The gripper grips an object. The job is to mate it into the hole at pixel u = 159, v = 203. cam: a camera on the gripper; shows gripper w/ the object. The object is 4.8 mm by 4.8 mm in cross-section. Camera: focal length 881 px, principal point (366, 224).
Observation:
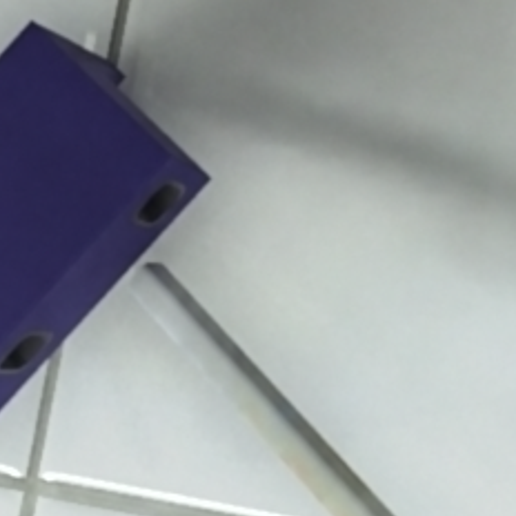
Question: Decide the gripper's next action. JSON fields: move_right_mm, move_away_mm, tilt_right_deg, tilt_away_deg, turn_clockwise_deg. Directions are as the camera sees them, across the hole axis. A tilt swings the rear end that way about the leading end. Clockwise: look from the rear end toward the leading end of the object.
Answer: {"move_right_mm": 7.8, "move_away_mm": -8.0, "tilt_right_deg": 1, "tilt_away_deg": 7, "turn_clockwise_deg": 13}
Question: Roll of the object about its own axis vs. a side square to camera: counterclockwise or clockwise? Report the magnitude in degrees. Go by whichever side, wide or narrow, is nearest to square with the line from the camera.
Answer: Unclear from this view: probably between 7° counterclockwise and 35° counterclockwise. A closer look or another angle would help.
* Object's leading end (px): (145, 276)
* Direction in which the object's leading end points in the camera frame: [-0.69, -0.64, 0.35]
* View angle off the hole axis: 66°
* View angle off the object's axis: 62°
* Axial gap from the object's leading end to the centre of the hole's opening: 2.7 mm
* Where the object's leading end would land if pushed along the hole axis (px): (132, 262)
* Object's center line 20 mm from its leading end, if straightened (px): (247, 381)
